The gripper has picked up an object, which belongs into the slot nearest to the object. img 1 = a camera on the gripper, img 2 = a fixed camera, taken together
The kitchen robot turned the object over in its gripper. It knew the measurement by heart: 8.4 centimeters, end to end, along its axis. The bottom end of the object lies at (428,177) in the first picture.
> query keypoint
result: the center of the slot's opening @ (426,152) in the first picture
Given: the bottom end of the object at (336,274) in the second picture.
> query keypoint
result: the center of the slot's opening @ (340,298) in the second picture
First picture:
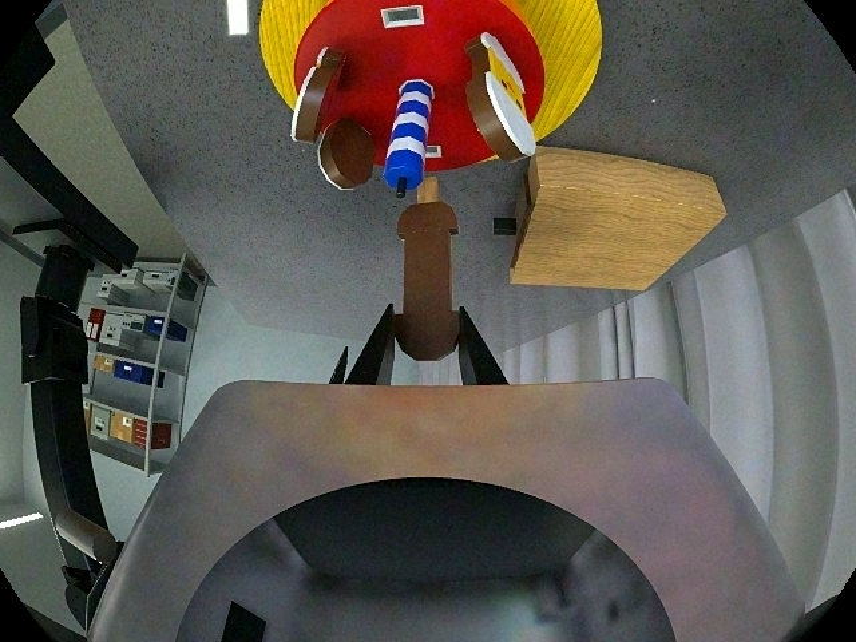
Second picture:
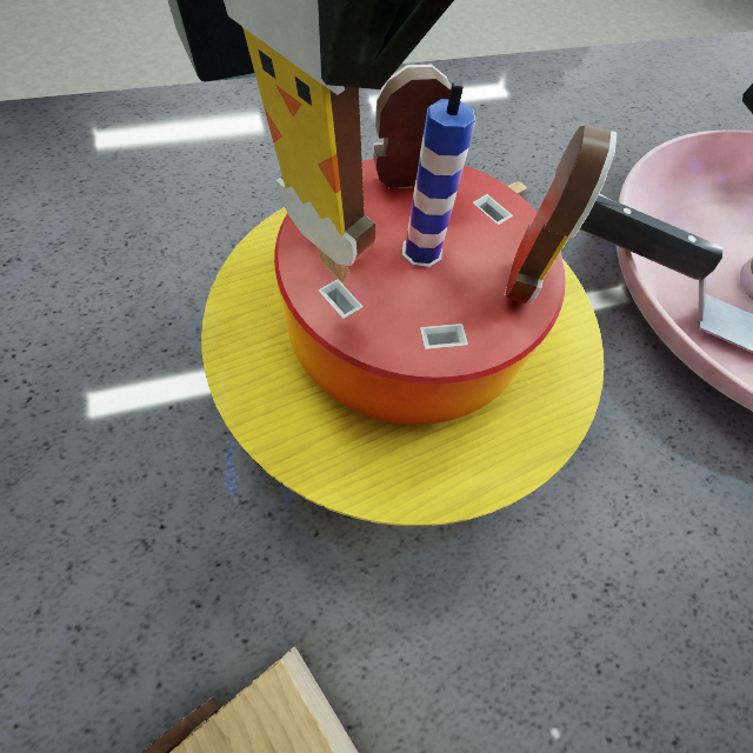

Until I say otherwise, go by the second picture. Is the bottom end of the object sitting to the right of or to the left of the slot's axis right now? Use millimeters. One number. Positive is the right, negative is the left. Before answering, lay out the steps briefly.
Leading end at (336,274), slot at (340,298)
Gap along the axis ≈ 15.0 mm
Pushed straight in, it lands at (336,304)
Its miss has a component of 3.9 px to the left
Scale that way ≈ 3.06 px/mm
Offset = 3.9 / 3.06 = 1.3 mm
So: -1.3

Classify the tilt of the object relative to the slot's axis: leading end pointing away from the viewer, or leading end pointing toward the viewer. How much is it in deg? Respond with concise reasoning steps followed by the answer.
If it were straight, the object would be seen about 40° from end-on
It's seen about 34° from end-on
Its tail end leans 40 - 34 = 6° toward the viewer, so its leading end points away from the viewer
So: away, 6 degrees

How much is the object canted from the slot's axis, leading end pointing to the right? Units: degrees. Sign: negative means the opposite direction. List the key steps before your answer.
Leading end at (336,274)
50 mm back along its center line: (312,125)
If it were straight, that would be at (331,106)
The difference has a component of 19.6 px to the left
At about 5.23 px/mm, that's 19.6 / 5.23 = 3.7 mm
Its tail end leans asin(3.7 / 50) = 4° that way, so its leading end points to the right
So: +4

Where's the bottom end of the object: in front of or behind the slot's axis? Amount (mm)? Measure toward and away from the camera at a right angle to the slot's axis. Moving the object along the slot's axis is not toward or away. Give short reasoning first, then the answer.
The second picture: leading end at (336,274), slot at (340,298)
The first picture: leading end at (428,177), slot at (426,152)
Let g be the gap along the axis, d the offset away from the second picture's camera, and s the offset to the right in the second picture
s ≈ -1.3 mm
In the second picture it looks 6.9 mm out along the axis: 0.6 g + 0.8 d + 0.01 s = 6.9
In the first picture it looks 12.1 mm out along the axis: 0.7 g - 0.3 d - 0.64 s = 12.1
Solving: g = 15.0 mm, d = -2.6 mm
So: in front, 2.6 mm

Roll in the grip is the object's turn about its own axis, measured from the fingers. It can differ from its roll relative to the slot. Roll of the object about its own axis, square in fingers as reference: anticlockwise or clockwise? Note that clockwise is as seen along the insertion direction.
anticlockwise

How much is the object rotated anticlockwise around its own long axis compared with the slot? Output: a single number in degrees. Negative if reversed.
+7
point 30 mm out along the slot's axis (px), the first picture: (422,199)
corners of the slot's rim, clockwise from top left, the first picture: (413,148), (438,147), (439,155), (415,156)
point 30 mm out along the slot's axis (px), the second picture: (339,230)
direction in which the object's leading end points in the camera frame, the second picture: [0.00, 0.35, 0.94]
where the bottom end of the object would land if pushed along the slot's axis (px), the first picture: (429,155)

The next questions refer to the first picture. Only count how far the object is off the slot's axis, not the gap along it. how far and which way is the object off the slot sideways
1.7 mm right

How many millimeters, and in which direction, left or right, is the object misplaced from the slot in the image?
1.7 mm, right
